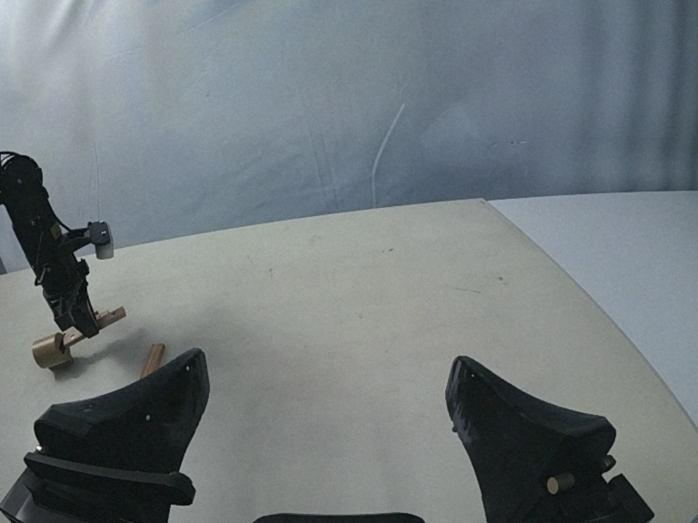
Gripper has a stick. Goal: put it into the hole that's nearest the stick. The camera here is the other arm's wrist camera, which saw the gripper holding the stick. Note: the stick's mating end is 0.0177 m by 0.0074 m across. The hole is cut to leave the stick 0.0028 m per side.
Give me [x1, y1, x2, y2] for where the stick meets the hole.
[10, 300, 110, 400]
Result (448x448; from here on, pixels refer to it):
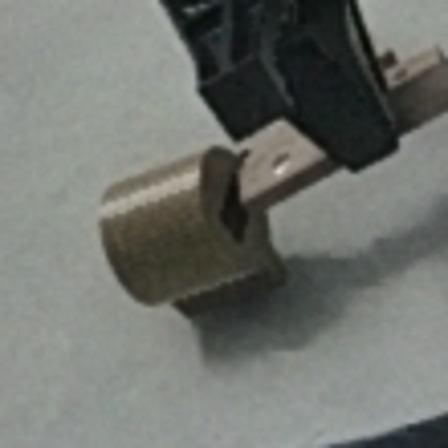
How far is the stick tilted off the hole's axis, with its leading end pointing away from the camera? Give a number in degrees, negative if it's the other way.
-12
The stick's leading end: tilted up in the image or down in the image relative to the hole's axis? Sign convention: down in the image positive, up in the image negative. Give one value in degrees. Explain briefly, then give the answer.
Leading end at (244, 194)
50 mm back along its center line: (363, 129)
If it were straight, that would be at (362, 152)
The difference has a component of 21.4 px up in the image
At about 3.2 px/mm, that's 21.4 / 3.2 = 6.7 mm
Its tail end leans asin(6.7 / 50) = 8° that way, so its leading end points down in the image
Answer: 8
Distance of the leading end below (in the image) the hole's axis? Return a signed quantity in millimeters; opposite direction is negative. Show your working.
Leading end at (244, 194), hole at (236, 208)
Gap along the axis ≈ 5.0 mm
Pushed straight in, it lands at (233, 198)
Its miss has a component of 10.3 px up in the image
Scale that way ≈ 3.16 px/mm
Offset = 10.3 / 3.16 = 3.3 mm
Answer: -3.3
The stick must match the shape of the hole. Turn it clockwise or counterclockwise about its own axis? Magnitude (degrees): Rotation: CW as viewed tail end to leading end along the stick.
Can't tell exactly from this view: probably between 16 degrees clockwise and 18 degrees counterclockwise. A closer look or another angle would help.
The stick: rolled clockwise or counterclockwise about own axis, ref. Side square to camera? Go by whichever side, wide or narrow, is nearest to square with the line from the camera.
Counterclockwise
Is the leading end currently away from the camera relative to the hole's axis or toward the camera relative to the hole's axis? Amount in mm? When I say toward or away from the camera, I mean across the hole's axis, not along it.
Can't tell exactly from this view: somewhere between 4.0 mm toward and 9.0 mm away. I'd look again from closer, or from another side.
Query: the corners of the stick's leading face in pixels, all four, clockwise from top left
(238, 170), (249, 185), (252, 219), (240, 204)
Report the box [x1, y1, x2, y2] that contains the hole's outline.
[218, 170, 253, 247]
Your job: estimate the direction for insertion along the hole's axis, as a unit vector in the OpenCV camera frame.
[-0.88, 0.31, -0.35]
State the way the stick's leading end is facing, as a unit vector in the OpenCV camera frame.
[-0.75, 0.41, -0.52]
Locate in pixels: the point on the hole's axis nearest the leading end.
(247, 204)
